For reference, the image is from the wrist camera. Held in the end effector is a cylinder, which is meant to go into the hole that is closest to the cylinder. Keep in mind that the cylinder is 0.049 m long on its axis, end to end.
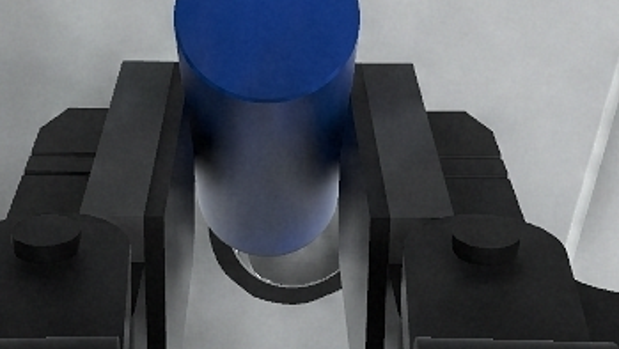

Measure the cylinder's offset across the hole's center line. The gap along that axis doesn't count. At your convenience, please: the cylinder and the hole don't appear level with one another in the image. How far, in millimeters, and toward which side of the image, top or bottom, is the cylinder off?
Toward the bottom, 1.9 mm
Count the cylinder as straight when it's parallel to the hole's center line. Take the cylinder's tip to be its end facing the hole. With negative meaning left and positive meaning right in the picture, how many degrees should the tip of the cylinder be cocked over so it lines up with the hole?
13°
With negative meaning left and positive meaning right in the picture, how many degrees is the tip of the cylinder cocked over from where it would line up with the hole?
-13°
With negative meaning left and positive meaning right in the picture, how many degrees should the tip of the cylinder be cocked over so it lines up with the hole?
13°
